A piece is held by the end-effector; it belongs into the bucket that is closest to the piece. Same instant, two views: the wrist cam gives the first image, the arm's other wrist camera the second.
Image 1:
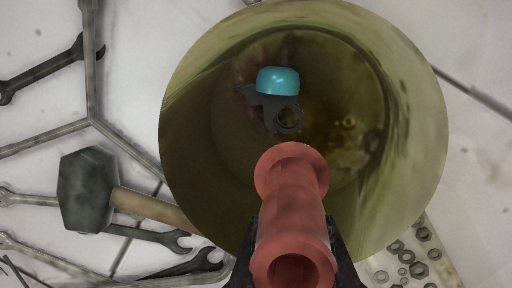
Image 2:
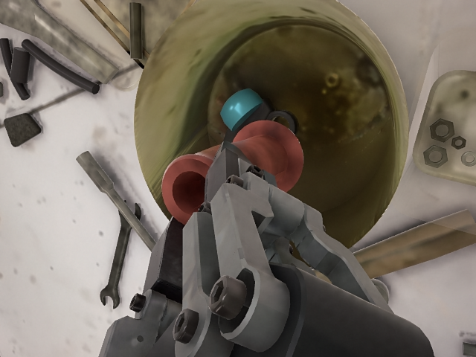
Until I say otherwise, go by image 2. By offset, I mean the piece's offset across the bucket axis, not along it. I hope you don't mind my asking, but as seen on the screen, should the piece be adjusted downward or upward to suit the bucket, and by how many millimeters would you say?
Upward, 14 mm
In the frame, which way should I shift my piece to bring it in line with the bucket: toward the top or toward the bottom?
top
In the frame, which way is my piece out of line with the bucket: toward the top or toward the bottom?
bottom
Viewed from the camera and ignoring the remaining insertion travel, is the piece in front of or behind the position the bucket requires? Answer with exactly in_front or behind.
in_front
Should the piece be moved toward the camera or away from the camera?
away from the camera
